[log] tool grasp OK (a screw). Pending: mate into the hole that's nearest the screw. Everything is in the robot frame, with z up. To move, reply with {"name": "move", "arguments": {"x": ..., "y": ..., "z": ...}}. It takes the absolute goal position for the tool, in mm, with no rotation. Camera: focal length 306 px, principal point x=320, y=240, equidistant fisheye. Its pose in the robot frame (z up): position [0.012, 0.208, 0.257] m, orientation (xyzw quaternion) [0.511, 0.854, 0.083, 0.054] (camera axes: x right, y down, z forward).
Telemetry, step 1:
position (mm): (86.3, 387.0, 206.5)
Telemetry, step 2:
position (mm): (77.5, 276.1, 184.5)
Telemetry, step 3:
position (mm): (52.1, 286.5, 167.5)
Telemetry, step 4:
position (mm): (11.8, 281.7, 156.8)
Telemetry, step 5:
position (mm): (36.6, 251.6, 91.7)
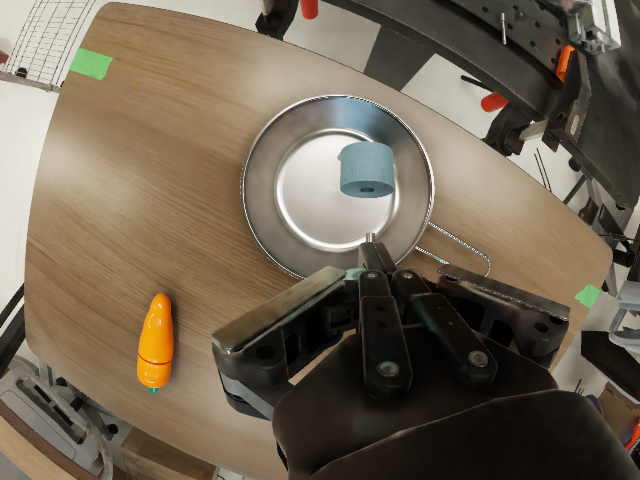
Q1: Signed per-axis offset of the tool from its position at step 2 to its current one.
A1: (-40.9, -24.5, -92.8)
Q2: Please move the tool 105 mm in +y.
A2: {"name": "move", "arguments": {"x": 36.6, "y": 356.6, "z": 91.7}}
